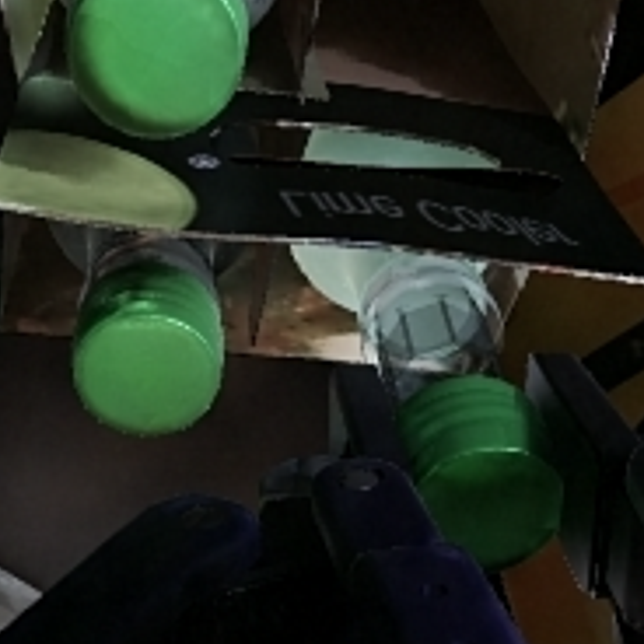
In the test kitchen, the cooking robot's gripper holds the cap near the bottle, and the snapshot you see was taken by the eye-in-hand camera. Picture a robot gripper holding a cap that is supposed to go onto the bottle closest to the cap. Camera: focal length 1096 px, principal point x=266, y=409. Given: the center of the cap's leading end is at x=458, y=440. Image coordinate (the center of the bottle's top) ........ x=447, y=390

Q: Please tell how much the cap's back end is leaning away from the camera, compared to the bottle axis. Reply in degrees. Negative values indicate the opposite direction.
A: +1
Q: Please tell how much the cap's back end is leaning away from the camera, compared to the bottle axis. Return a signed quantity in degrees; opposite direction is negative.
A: +1
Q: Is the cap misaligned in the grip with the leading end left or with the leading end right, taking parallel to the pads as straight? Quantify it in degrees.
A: left, 1 degree
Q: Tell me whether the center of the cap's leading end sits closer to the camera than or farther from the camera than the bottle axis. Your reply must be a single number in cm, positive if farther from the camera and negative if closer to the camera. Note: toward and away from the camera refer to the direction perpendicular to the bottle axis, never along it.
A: -0.36
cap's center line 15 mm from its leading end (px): x=479, y=505
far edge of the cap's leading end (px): x=476, y=499
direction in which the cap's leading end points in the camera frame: [-0.06, -0.60, 0.80]
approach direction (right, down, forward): [-0.03, -0.58, 0.81]
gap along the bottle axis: 1.82 cm
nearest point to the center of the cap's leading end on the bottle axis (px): x=466, y=457
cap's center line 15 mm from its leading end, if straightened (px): x=477, y=504
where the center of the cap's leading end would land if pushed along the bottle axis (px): x=439, y=374
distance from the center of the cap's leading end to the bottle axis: 0.36 cm
